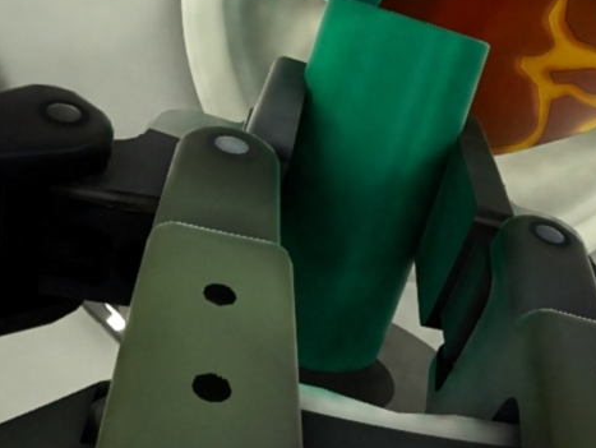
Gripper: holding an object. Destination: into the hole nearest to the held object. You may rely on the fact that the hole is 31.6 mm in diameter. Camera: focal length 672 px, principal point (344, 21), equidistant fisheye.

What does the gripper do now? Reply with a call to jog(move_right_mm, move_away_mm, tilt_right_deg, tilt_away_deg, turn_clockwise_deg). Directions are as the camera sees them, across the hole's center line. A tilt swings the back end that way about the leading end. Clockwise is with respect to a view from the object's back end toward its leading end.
jog(4.2, 2.4, 0, 0, 0)
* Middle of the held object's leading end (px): (305, 329)
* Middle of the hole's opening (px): (315, 365)
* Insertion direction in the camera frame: [-0.31, 0.95, 0.03]
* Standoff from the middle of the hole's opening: 8.0 mm
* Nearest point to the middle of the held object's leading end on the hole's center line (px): (328, 331)
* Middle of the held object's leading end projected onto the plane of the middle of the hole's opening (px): (292, 363)
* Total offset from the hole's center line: 4.9 mm
